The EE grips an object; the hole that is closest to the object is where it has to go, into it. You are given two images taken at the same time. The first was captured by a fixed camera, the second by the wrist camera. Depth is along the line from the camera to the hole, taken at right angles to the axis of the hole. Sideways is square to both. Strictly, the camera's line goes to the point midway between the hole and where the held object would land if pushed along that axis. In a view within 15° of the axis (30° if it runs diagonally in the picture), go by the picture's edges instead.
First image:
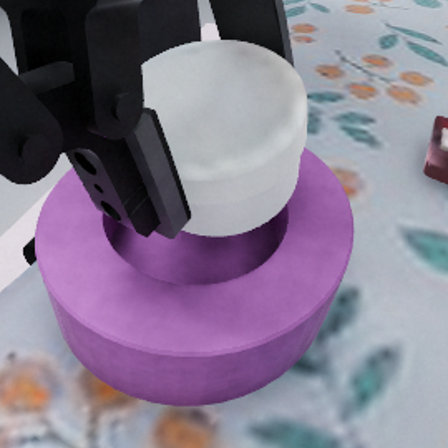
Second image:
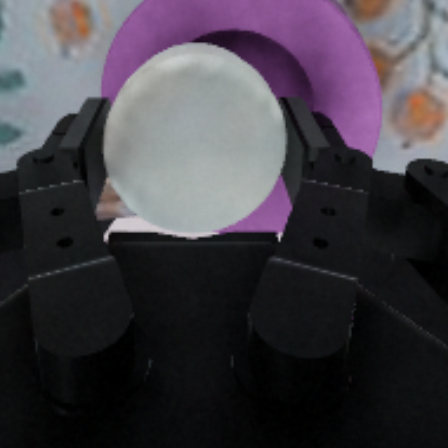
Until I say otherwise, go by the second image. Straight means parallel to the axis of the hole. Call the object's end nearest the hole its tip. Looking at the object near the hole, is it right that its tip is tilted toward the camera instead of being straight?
No
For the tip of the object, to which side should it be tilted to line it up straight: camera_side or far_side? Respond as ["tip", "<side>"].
["tip", "camera_side"]
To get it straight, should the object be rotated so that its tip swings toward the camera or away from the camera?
Toward the camera
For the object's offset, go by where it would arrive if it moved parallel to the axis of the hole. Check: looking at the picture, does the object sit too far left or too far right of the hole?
Too far left
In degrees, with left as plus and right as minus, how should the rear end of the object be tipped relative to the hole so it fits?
+11°
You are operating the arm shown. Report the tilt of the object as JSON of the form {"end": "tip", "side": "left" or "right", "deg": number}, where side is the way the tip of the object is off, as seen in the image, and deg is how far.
{"end": "tip", "side": "left", "deg": 11}
